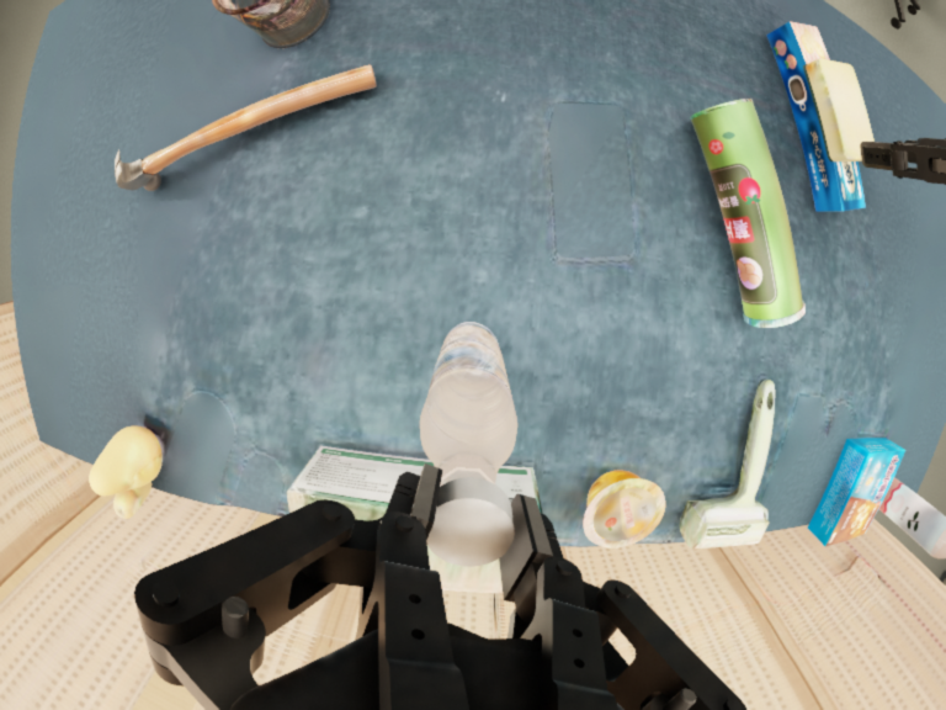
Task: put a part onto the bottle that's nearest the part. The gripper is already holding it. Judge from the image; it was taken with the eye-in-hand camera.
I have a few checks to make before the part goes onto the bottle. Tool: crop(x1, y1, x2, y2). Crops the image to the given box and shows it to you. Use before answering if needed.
crop(360, 420, 550, 610)
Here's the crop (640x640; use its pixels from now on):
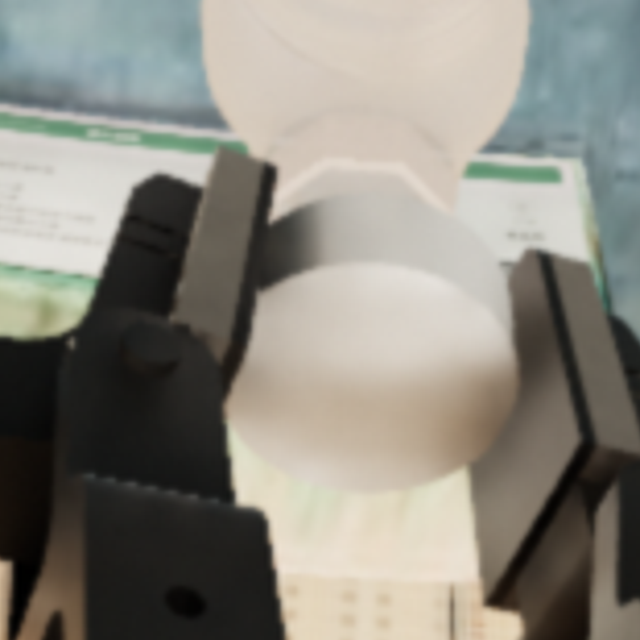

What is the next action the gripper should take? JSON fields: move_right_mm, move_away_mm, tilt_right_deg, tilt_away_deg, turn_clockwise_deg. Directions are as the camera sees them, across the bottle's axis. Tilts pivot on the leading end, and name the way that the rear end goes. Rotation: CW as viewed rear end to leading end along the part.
{"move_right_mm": -1.7, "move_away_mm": 5.1, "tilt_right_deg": 0, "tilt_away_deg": 2, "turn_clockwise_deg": 0}

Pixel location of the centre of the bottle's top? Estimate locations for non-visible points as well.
(356, 240)

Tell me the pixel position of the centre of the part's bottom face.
(369, 311)

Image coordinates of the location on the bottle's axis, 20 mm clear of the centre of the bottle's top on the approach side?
(352, 341)

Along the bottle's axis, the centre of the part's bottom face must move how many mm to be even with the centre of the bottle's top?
21 mm

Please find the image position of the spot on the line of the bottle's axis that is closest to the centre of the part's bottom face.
(352, 346)

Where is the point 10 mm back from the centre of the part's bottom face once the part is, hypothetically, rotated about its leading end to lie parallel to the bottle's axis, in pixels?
(367, 369)

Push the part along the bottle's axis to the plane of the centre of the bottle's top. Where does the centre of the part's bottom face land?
(371, 206)
